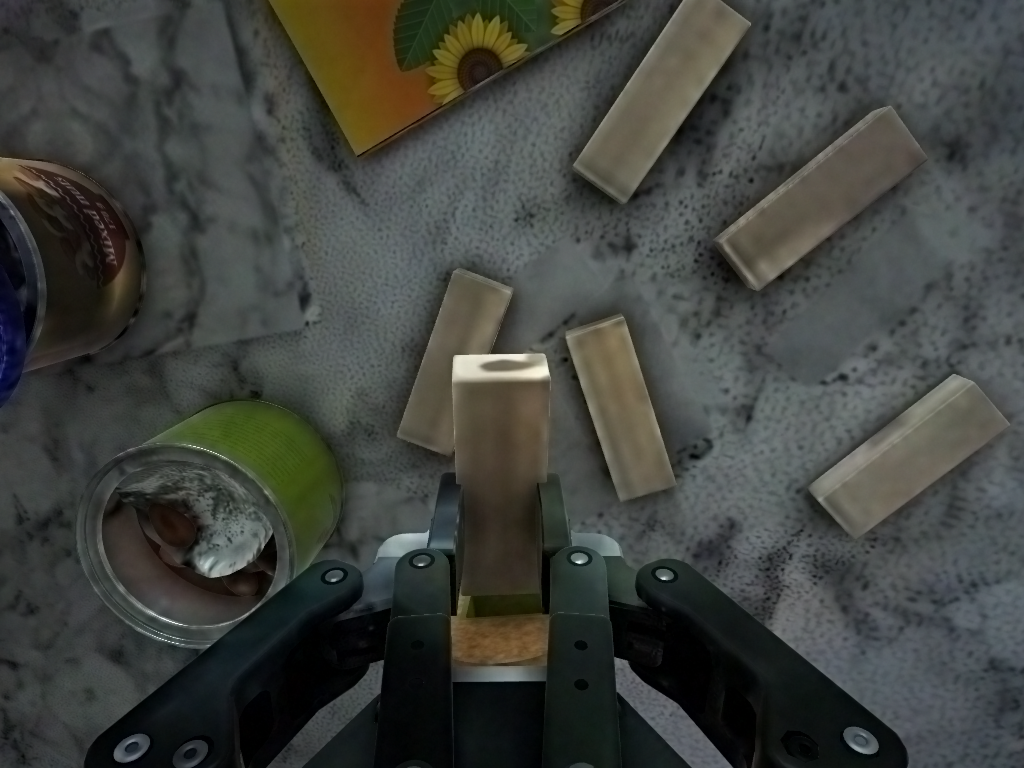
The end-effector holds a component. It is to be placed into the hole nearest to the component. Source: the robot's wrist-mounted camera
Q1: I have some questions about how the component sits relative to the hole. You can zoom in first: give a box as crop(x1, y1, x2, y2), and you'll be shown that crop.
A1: crop(280, 280, 700, 700)
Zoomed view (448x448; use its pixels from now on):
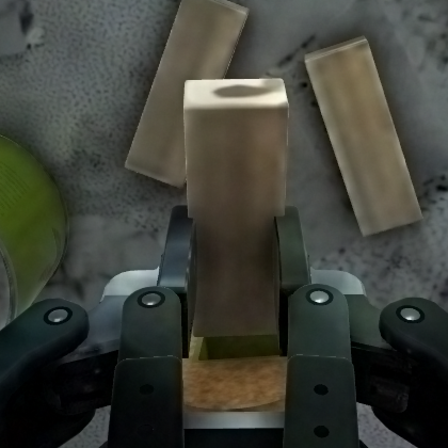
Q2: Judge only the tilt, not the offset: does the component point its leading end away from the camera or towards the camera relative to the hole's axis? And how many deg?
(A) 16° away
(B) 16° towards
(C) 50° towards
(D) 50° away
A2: A
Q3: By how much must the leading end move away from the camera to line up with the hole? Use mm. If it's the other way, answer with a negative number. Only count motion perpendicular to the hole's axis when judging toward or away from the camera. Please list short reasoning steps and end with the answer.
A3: Leading end at [235, 318], hole at [241, 343]
Gap along the axis ≈ 14.7 mm
Pushed straight in, it lands at [241, 362]
Its miss has a component of 18.2 px towards the camera
Scale that way ≈ 1.81 px/mm
Offset = 18.2 / 1.81 = 10.1 mm
Answer: 10.1
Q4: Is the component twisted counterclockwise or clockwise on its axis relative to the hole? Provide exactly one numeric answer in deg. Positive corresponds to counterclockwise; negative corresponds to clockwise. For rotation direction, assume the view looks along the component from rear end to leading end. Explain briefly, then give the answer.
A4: Across its leading end, its midline runs from [193, 319] to [277, 316]
Matched to the hole, that would run from [193, 316] to [278, 319]
So it's rolled about 6° counterclockwise
Answer: 6
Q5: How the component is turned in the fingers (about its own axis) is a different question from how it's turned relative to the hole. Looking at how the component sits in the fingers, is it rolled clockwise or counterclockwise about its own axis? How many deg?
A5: 3° counterclockwise
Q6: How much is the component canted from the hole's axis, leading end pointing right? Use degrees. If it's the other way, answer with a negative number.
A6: -6
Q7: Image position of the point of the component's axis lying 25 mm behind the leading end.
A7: [235, 252]
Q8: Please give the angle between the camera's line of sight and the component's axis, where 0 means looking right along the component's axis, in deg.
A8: 45
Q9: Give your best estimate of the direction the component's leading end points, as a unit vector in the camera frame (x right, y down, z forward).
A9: [-0.01, 0.87, 0.49]
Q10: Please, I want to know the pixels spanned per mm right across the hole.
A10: 3.2
